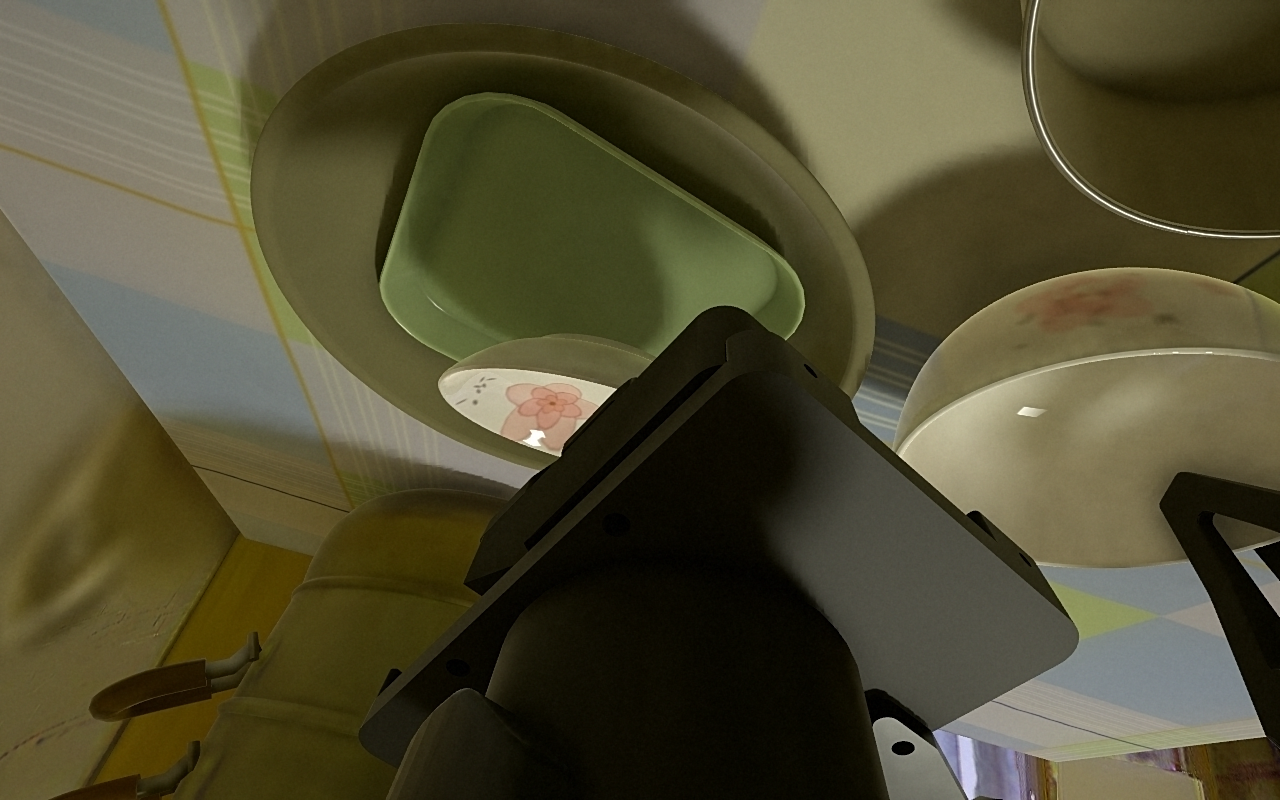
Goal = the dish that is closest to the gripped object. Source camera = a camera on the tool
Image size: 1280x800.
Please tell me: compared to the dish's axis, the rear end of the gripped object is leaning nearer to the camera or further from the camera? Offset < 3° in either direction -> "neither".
Further
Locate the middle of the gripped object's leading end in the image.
(605, 369)
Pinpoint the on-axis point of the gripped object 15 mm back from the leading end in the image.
(594, 410)
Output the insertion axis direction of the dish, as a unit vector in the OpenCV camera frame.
[0.19, -0.80, 0.57]
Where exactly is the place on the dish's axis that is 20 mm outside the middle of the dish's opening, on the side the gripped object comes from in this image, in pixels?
(542, 381)
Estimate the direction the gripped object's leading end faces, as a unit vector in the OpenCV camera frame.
[0.22, -0.92, 0.32]
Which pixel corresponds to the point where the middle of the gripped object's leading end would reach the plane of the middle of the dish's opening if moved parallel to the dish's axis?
(611, 346)
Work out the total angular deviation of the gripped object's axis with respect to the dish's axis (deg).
16°
